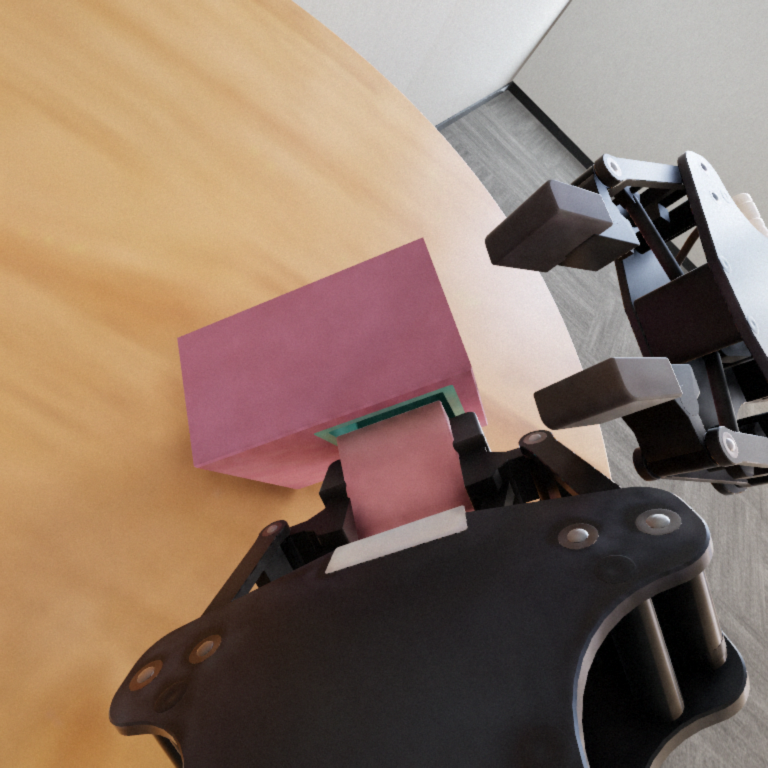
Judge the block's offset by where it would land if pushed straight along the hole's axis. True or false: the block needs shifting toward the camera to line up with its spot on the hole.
True
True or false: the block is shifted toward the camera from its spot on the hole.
False
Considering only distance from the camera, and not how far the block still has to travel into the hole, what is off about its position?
It is too far from the camera
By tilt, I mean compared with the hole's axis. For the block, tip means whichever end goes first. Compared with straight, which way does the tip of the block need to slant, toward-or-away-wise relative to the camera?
Toward the camera
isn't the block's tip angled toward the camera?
no
